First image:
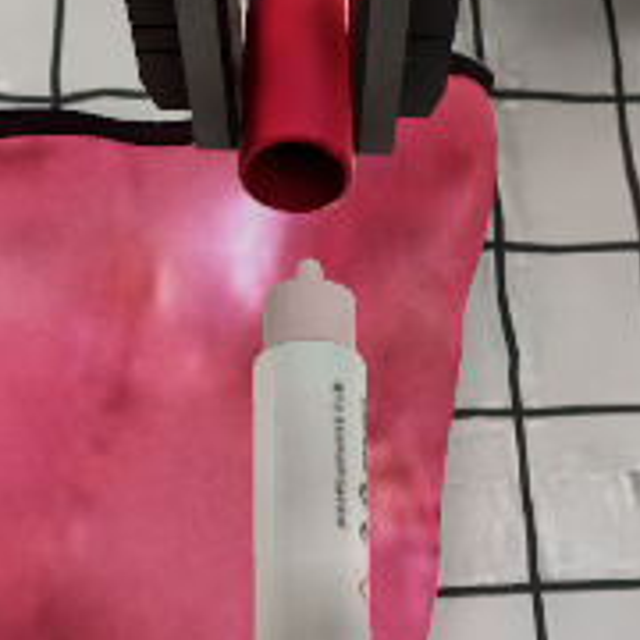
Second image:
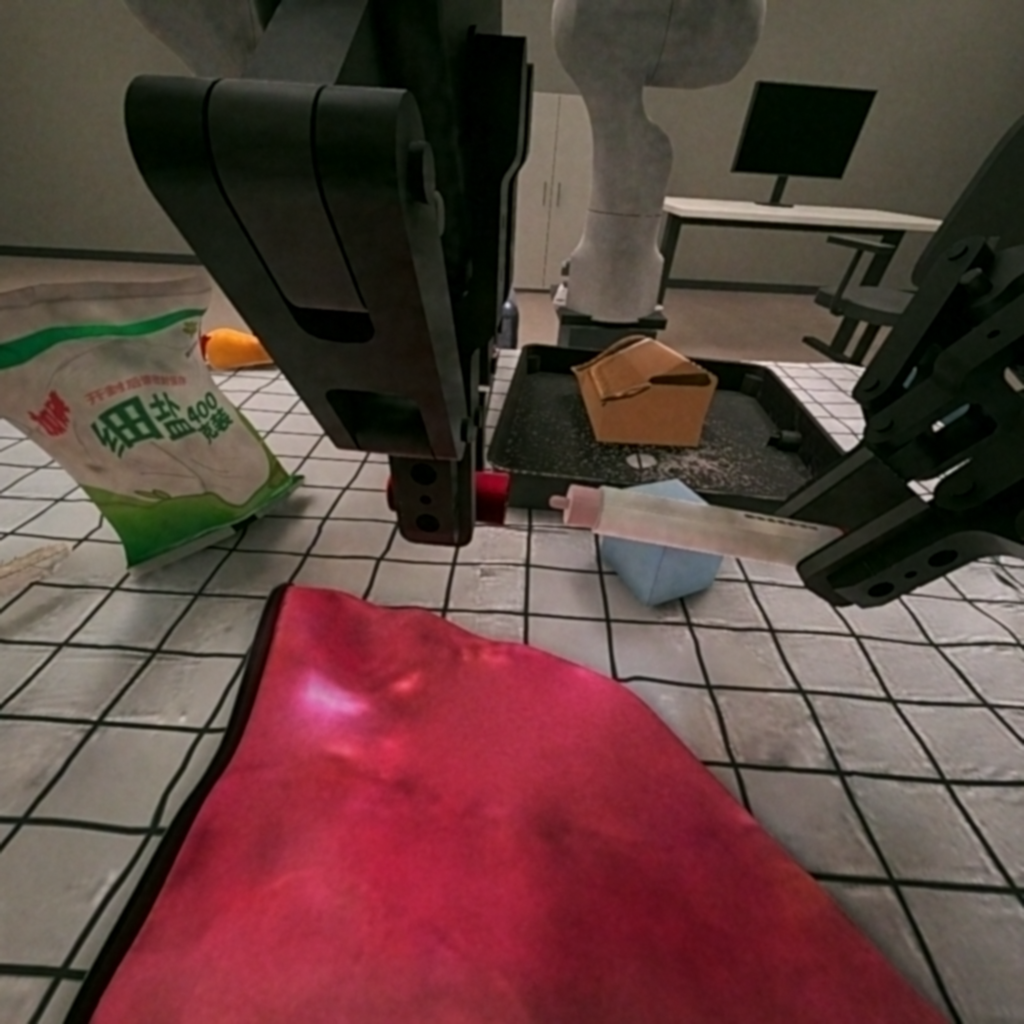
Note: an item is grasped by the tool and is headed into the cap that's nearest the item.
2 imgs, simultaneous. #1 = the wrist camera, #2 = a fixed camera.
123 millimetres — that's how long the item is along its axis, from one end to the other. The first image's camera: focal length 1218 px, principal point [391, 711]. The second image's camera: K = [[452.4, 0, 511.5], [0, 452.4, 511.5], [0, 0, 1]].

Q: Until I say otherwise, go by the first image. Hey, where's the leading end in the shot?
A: [308, 260]
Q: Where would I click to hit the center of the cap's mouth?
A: [295, 177]
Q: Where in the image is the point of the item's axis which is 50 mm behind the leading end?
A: [312, 612]
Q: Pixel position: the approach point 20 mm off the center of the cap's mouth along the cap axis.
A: [295, 301]
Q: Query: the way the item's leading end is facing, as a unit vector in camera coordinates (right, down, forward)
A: [-0.02, -0.99, 0.16]
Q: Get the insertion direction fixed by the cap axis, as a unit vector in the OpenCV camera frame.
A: [-0.02, -0.96, 0.27]
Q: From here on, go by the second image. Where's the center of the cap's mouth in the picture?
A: [506, 499]
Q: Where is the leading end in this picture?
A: [549, 500]
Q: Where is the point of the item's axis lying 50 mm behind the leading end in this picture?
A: [702, 527]
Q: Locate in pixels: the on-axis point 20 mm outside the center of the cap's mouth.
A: [570, 505]
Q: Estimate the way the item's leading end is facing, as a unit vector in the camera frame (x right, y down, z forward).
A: [-0.98, -0.17, -0.05]
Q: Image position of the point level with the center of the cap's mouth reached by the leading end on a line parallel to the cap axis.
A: [507, 496]
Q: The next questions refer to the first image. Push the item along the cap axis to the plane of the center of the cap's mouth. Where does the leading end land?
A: [308, 178]
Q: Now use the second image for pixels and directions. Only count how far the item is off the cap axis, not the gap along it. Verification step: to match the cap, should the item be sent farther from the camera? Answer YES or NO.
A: NO
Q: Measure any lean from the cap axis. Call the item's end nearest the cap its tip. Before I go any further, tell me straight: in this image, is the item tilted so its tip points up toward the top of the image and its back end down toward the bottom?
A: Yes
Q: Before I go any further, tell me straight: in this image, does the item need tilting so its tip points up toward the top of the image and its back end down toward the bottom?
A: No
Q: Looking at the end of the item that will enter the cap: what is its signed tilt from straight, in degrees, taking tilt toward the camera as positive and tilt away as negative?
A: 4°
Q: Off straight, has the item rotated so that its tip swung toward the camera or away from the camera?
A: Toward the camera
